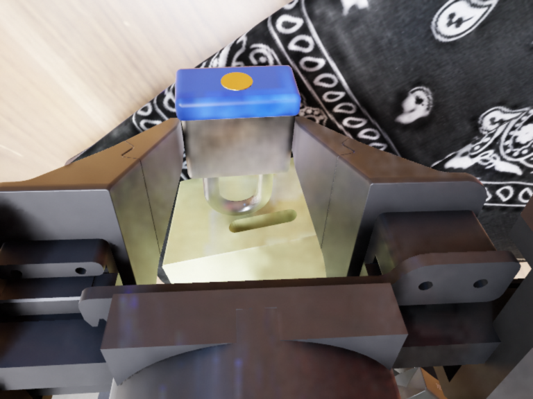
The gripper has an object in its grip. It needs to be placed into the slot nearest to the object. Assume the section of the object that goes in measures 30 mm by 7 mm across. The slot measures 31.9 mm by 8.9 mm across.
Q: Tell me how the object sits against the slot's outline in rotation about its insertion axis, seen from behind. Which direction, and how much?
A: Counterclockwise, 4 degrees
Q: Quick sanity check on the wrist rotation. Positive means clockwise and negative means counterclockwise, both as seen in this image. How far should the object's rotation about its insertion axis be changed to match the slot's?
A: 4°
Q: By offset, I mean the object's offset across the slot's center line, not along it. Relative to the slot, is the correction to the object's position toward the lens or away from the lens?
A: Toward the lens
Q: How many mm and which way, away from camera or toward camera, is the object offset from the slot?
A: 8.1 mm away from the camera.
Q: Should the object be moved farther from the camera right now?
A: No
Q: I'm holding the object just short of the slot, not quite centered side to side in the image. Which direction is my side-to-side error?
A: Leftward.
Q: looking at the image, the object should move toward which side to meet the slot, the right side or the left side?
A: the right side
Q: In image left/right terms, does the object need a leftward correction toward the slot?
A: No
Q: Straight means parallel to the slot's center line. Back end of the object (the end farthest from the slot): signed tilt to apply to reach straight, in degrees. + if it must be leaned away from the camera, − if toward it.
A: 14°
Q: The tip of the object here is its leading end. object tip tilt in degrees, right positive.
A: -12
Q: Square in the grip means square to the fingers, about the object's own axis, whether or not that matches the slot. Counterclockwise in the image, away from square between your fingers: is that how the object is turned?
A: Yes
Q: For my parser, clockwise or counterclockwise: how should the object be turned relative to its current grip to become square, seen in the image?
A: clockwise
